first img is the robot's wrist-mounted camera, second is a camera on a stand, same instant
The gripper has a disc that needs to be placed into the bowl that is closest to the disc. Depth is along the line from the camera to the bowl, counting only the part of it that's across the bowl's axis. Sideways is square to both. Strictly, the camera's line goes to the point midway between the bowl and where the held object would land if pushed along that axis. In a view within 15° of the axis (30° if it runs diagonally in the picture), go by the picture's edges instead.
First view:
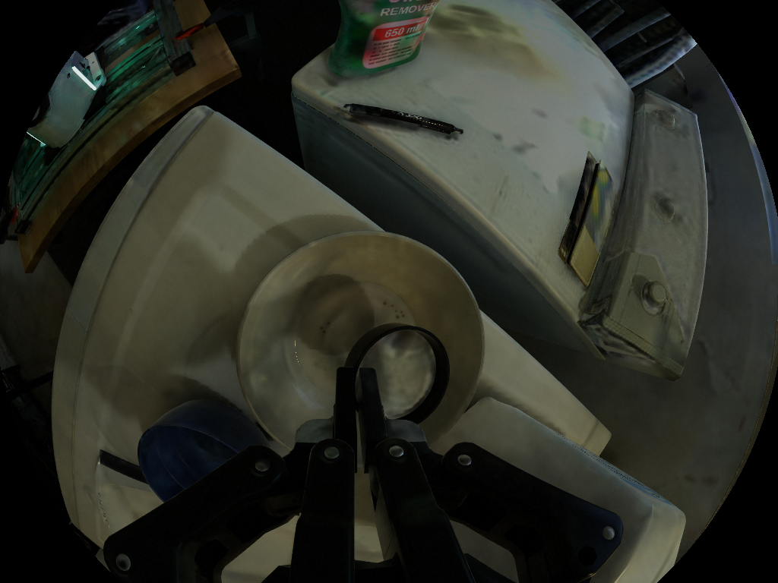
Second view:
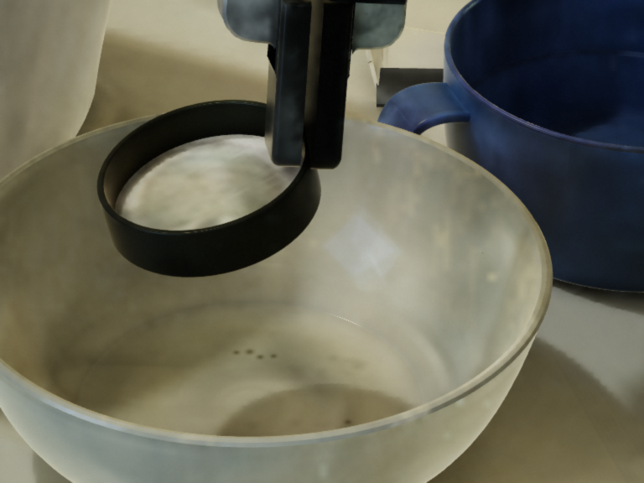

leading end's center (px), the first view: [392, 373]
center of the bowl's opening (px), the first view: [369, 367]
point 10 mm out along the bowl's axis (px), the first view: [373, 374]
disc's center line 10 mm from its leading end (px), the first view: [402, 379]
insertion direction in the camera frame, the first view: [-0.24, -0.08, 0.97]
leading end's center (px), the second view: [215, 208]
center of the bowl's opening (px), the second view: [251, 253]
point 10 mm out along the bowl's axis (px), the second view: [251, 217]
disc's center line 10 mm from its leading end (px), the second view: [206, 174]
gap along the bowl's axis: 14 mm
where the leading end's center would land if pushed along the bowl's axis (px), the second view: [216, 259]
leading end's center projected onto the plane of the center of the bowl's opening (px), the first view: [385, 364]
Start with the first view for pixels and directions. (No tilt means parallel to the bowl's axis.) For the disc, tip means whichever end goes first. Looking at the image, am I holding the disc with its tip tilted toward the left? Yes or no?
Yes
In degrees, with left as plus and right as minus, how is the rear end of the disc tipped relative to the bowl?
-12°
